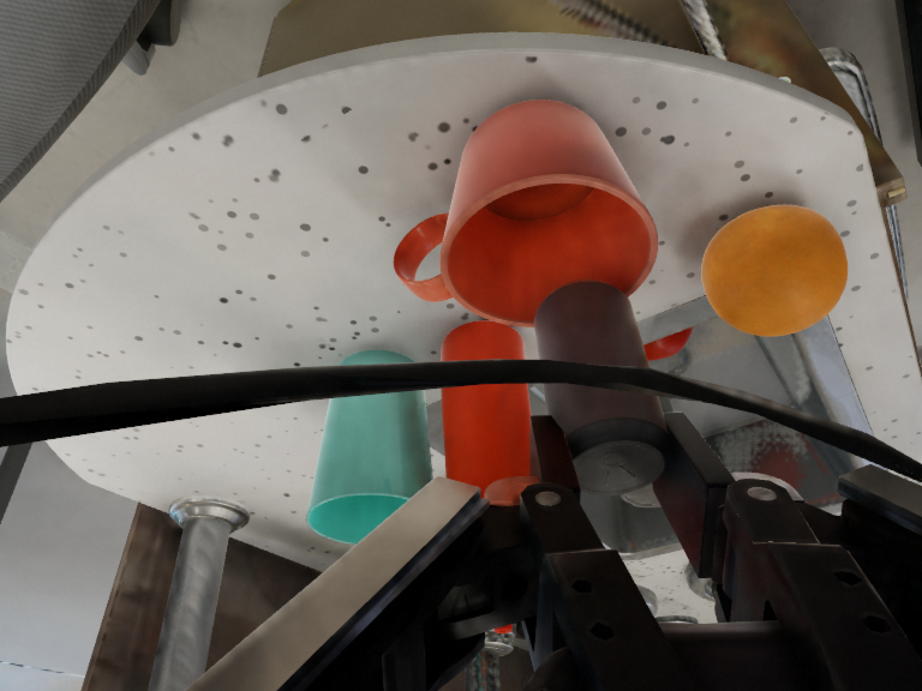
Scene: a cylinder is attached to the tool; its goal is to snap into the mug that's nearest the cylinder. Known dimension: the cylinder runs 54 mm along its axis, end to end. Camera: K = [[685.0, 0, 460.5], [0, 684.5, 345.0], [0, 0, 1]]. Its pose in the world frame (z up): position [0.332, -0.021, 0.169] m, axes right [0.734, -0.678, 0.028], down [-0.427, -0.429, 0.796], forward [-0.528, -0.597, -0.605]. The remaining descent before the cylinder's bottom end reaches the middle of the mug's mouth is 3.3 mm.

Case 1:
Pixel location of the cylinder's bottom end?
(580, 309)
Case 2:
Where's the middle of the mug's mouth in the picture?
(547, 261)
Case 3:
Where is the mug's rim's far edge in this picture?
(559, 323)
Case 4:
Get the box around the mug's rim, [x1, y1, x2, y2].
[448, 183, 649, 323]
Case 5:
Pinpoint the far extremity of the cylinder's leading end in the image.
(585, 339)
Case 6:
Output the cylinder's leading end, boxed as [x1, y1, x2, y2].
[537, 276, 624, 340]
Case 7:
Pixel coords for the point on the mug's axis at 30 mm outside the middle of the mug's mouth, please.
(561, 351)
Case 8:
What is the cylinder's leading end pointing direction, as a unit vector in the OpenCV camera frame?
[-0.02, -0.71, 0.70]
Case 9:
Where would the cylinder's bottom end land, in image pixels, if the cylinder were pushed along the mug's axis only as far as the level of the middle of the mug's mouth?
(579, 301)
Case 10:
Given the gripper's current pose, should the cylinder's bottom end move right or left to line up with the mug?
left
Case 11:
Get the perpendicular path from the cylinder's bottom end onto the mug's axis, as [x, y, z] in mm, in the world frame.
[3.2, 19.3, 0.0]
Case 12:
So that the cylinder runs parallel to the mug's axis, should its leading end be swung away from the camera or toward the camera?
toward
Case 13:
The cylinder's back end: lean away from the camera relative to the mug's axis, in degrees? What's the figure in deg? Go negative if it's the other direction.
-7
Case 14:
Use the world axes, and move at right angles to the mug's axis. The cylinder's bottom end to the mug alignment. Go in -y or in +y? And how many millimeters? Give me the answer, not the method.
+y, 19 mm
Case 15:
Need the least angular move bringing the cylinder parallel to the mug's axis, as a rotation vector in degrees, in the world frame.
[5, -5, 0]
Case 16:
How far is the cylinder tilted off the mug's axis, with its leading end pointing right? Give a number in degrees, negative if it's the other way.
-1
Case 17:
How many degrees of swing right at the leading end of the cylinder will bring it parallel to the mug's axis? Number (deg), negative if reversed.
+1
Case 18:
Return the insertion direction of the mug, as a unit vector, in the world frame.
[0.00, 0.00, -1.00]
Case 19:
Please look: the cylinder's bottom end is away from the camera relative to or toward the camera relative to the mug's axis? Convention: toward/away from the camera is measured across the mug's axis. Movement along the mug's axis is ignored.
away
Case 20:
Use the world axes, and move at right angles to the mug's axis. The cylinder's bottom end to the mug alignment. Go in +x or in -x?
+x
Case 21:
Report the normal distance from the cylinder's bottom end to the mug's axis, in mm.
20 mm
